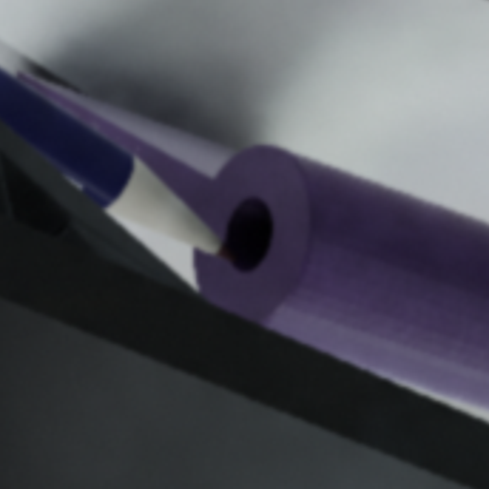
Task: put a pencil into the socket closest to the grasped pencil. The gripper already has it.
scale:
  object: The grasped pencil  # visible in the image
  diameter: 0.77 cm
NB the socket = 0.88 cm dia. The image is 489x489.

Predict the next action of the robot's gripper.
Tilt the pencil's rear end 14 degrees toward the bottom of the picture and 9 degrees to the near side, pivoting on its leading end. Shift the pencil 3.3 mm toward the top of the picture. Then guide it straight in.
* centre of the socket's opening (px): (248, 234)
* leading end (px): (236, 260)
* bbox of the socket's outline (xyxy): [225, 197, 272, 272]
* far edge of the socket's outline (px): (226, 227)
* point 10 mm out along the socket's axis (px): (179, 210)
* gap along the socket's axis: 0.5 mm
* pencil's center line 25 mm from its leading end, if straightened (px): (59, 200)
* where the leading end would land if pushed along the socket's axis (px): (239, 261)
